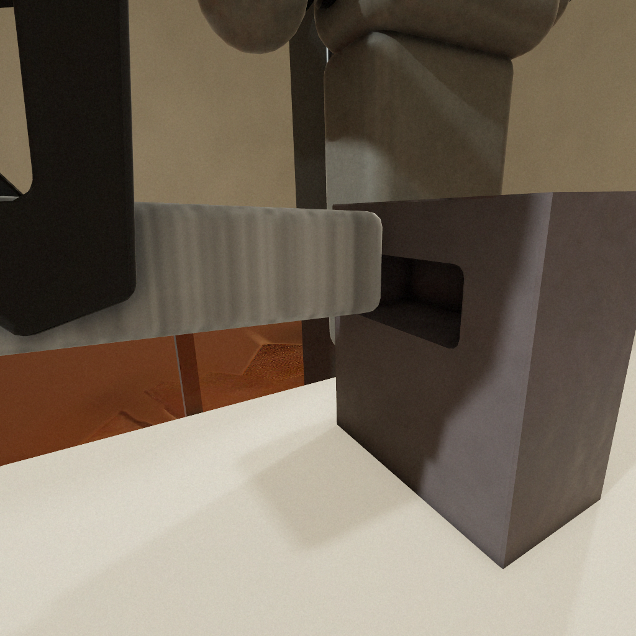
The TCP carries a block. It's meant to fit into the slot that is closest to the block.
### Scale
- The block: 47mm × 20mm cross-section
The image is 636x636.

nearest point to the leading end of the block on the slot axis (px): [328, 303]

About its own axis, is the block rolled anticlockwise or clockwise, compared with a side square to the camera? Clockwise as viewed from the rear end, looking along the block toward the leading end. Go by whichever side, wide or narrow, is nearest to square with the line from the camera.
clockwise
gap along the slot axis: 21.8 mm
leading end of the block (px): [327, 259]
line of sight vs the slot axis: 50.8°

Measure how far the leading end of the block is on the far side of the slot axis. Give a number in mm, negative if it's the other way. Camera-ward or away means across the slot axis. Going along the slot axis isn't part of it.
-2.7

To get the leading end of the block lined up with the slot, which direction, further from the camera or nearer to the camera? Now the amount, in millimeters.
2.7 mm further
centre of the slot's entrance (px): [394, 292]
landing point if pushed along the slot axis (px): [395, 252]

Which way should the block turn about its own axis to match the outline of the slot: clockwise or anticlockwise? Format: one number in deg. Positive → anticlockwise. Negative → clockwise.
-3.2

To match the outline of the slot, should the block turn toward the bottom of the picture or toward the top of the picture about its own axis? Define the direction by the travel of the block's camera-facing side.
down
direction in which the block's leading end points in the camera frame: [0.87, -0.10, 0.48]

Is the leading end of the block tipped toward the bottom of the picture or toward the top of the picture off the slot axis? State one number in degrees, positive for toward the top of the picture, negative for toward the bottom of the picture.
-3.3

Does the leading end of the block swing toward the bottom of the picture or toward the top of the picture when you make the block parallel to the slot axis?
up
